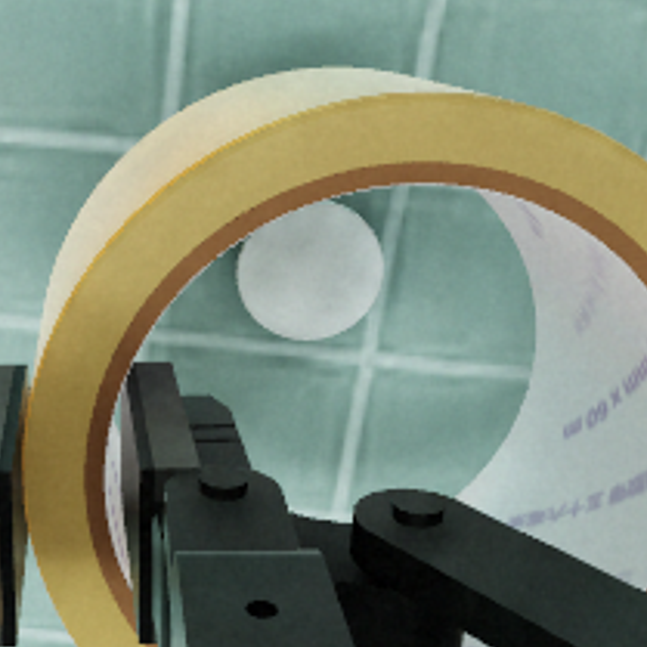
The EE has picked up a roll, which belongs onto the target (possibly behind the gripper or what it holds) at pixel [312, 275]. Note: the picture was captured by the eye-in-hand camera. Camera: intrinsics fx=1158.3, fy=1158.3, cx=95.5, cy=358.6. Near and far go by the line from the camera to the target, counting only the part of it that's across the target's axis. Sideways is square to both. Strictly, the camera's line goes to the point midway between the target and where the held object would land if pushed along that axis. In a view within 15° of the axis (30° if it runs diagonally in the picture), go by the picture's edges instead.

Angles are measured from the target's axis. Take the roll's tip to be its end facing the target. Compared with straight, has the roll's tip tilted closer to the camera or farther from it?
Farther from the camera.
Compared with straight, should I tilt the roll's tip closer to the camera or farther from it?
Closer to the camera.
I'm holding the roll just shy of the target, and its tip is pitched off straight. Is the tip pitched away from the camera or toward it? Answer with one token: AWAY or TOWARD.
AWAY
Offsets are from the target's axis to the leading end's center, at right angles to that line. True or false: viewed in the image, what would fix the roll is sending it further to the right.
True
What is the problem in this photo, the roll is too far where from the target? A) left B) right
A
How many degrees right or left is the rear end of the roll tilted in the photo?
3.9° right.
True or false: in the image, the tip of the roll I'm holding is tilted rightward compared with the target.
False
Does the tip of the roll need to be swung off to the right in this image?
Yes.
